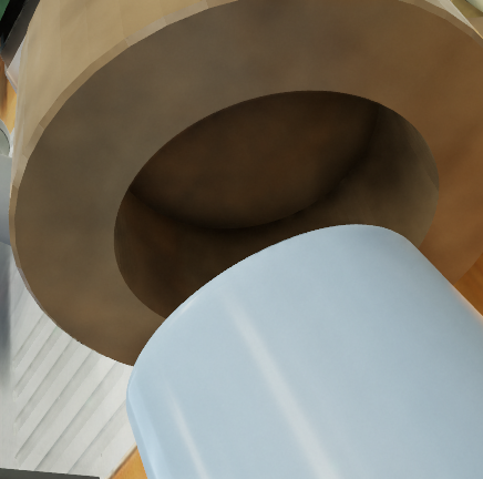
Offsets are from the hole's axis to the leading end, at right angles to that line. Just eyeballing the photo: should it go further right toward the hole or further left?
It should go further right.
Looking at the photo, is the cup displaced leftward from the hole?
Yes
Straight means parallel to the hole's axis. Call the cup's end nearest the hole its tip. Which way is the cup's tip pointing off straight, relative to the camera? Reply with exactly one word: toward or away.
toward
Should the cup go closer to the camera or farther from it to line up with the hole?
Closer
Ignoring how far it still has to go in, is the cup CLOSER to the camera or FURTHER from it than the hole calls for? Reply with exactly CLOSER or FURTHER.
FURTHER
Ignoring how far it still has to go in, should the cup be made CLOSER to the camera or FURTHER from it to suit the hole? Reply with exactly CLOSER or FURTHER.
CLOSER
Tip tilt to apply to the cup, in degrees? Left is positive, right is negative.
-14°
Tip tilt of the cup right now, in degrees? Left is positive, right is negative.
+14°
